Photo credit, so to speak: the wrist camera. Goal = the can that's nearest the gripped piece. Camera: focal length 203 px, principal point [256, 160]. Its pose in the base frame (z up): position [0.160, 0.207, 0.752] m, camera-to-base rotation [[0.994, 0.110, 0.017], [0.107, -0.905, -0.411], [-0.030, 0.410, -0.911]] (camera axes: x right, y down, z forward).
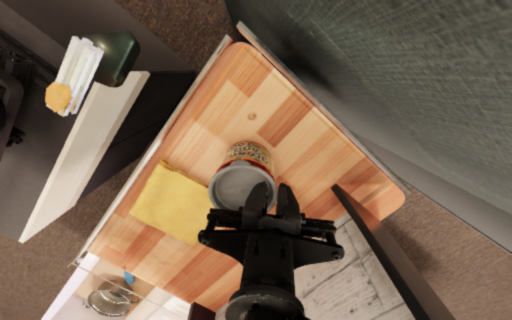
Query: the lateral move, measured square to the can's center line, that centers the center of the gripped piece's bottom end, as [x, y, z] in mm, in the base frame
[0.0, 0.2, 0.0]
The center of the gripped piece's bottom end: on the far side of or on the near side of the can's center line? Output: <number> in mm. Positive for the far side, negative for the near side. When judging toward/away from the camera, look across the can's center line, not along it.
0
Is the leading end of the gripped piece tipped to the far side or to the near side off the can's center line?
Near side
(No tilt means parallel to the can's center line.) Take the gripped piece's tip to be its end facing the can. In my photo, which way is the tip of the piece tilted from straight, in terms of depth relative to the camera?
Toward the camera
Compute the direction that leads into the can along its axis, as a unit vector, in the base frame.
[0.00, 0.00, -1.00]
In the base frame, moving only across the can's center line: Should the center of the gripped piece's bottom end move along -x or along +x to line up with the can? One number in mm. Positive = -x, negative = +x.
0
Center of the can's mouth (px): [243, 187]
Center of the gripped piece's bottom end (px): [243, 190]
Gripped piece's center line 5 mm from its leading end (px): [242, 193]
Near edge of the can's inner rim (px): [248, 159]
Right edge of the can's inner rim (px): [274, 191]
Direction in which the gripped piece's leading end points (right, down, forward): [0.03, -0.48, 0.87]
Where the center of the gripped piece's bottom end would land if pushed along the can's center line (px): [243, 187]
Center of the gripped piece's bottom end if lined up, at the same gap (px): [243, 190]
